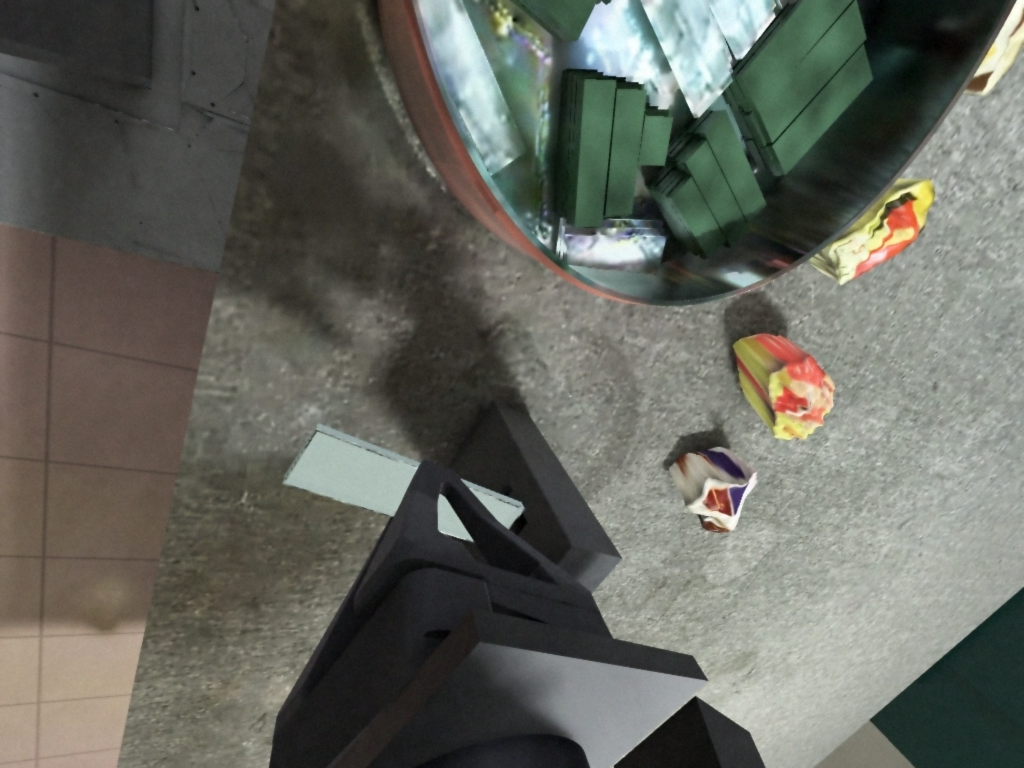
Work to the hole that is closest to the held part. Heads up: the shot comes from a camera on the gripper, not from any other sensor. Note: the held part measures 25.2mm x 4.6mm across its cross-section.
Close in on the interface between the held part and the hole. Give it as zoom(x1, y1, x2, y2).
zoom(250, 390, 560, 700)
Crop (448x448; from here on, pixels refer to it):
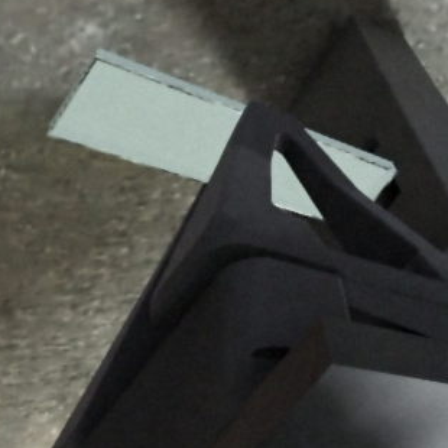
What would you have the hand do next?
Swing the held part's tail end 4° toward the bottom of the picture, pivoting on its leading end. Shift the held part 6 mm toward the bottom of the picture. Then guide it straight in.
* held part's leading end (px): [372, 195]
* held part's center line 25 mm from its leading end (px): [308, 173]
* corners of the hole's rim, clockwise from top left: [391, 172], [400, 191], [351, 256], [344, 235]
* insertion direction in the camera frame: [0.78, 0.36, 0.51]
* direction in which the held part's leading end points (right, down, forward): [0.76, 0.43, 0.49]
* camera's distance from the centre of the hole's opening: 21.2 cm
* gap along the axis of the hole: 2 mm
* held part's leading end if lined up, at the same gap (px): [367, 213]
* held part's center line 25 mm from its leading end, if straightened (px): [306, 179]
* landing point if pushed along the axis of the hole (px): [376, 196]
